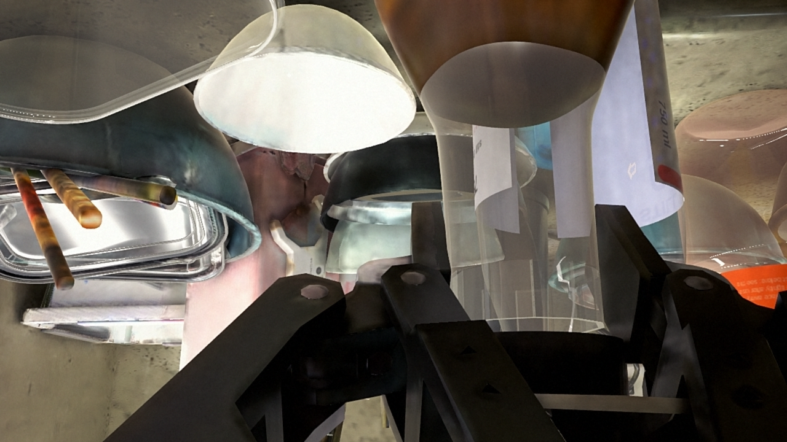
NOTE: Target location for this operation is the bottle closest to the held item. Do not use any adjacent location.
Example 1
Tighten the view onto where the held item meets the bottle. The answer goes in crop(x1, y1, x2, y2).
crop(360, 92, 710, 442)
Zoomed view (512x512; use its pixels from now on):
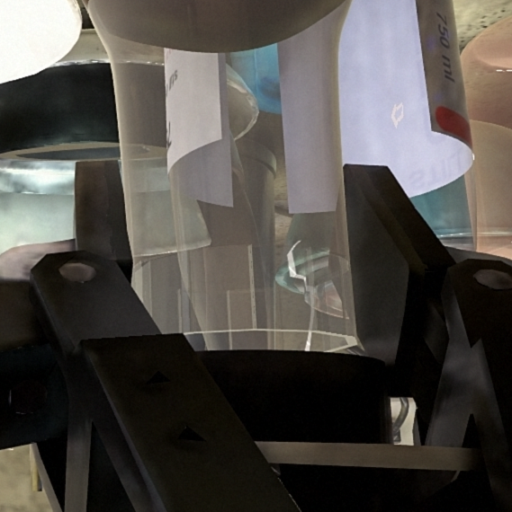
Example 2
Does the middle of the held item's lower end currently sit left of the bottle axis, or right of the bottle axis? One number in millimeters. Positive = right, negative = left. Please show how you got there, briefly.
Leading end at (245, 365), bottle at (241, 345)
Gap along the axis ≈ 3.6 mm
Pushed straight on, it lands at (244, 341)
Its miss has a component of 3.1 px right
Scale that way ≈ 6.57 px/mm
Offset = 3.1 / 6.57 = 0.5 mm
Answer: +0.5
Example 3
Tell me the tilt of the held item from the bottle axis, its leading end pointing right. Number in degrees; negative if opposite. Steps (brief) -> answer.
Leading end at (245, 365)
10 mm back along its center line: (247, 433)
If it were straight, that would be at (249, 433)
The difference has a component of 1.5 px left
At about 6.85 px/mm, that's 1.5 / 6.85 = 0.2 mm
Its rear end leans asin(0.2 / 10) = 1° that way, so its leading end points right
Answer: +1
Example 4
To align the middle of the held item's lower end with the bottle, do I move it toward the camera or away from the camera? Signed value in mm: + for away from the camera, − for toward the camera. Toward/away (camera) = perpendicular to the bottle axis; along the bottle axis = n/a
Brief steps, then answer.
Leading end at (245, 365), bottle at (241, 345)
Gap along the axis ≈ 3.6 mm
Pushed straight on, it lands at (244, 341)
Its miss has a component of 3.9 px toward the camera
Scale that way ≈ 0.86 px/mm
Offset = 3.9 / 0.86 = 4.5 mm
Answer: +4.5
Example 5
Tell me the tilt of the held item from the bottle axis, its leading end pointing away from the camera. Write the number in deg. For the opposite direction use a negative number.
-1
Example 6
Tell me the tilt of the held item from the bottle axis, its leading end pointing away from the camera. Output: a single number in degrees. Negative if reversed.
-1
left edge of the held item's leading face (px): (110, 365)
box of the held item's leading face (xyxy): [112, 349, 386, 377]
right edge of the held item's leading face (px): (387, 365)
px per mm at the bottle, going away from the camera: 0.8
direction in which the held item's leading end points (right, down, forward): [0.02, -0.96, 0.27]
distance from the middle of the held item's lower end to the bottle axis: 4.5 mm
